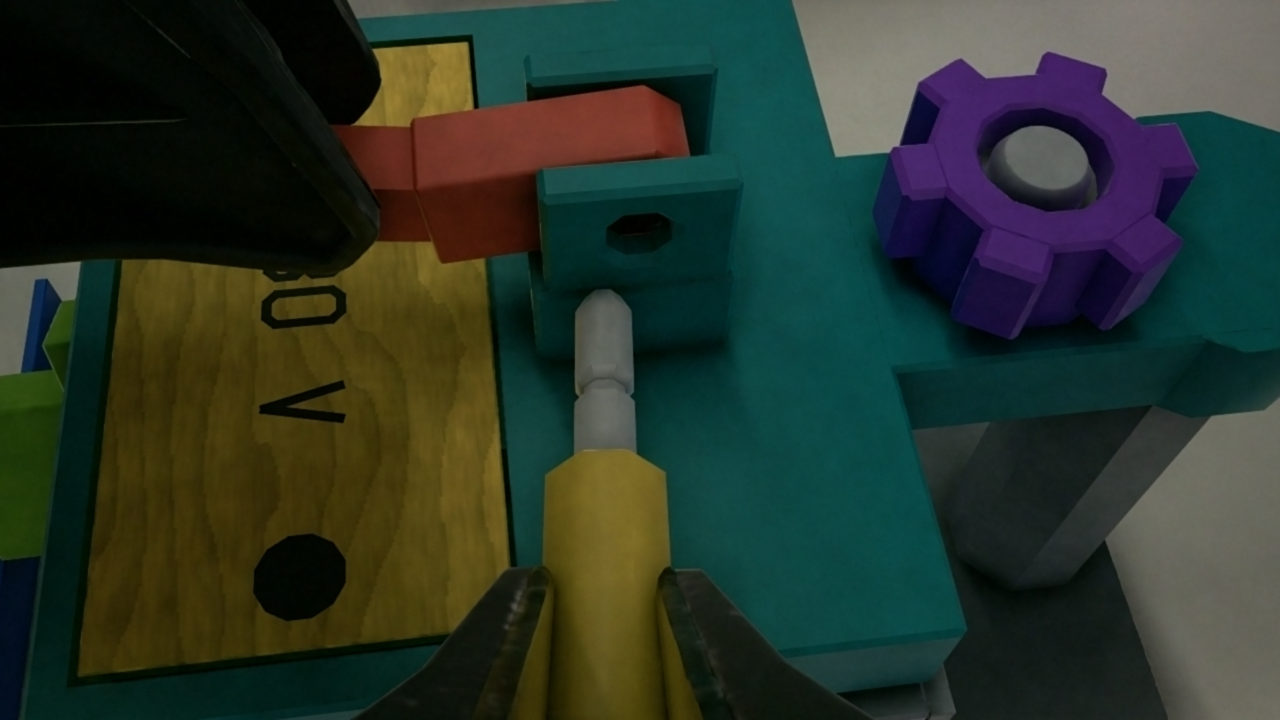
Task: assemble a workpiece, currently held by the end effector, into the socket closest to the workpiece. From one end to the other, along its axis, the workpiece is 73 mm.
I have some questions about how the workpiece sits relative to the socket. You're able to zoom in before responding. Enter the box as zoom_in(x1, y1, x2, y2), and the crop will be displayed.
zoom_in(410, 130, 850, 570)
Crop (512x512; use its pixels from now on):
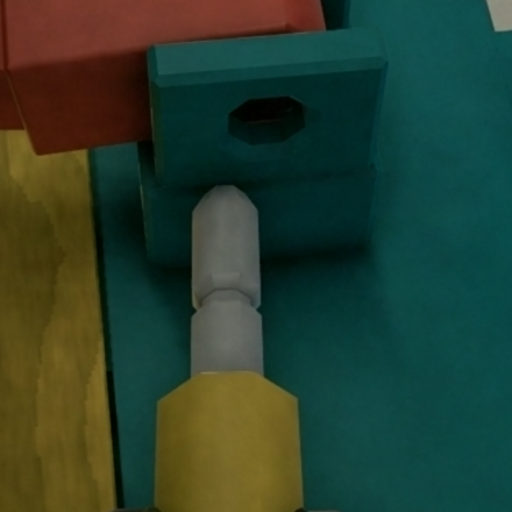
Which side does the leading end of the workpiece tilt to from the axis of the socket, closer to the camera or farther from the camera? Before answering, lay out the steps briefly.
If it were straight, the workpiece would be seen about 56° from end-on
It's seen about 43° from end-on
Its back end leans 56 - 43 = 13° closer to the camera, so its leading end points farther from the camera
Answer: farther
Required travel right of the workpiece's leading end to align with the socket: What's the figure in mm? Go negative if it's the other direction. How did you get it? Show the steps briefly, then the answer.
Leading end at [225, 198], socket at [269, 128]
Gap along the axis ≈ 3.7 mm
Pushed straight in, it lands at [222, 174]
Its miss has a component of 52.7 px left
Scale that way ≈ 8.04 px/mm
Offset = 52.7 / 8.04 = 6.6 mm
Answer: 6.6
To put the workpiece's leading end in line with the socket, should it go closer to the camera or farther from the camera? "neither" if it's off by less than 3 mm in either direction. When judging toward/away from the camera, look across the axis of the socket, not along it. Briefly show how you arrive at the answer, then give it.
Leading end at [225, 198], socket at [269, 128]
Gap along the axis ≈ 3.7 mm
Pushed straight in, it lands at [222, 174]
Its miss has a component of 39.1 px farther from the camera
Scale that way ≈ 4.71 px/mm
Offset = 39.1 / 4.71 = 8.3 mm
Answer: closer
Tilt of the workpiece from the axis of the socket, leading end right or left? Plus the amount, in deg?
4 degrees right
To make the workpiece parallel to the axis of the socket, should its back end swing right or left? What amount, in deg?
4 degrees right
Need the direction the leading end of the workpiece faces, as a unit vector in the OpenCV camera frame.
[-0.03, -0.72, 0.69]
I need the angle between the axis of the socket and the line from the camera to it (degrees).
54
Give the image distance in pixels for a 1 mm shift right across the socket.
8.2
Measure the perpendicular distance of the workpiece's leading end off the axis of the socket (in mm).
10.6
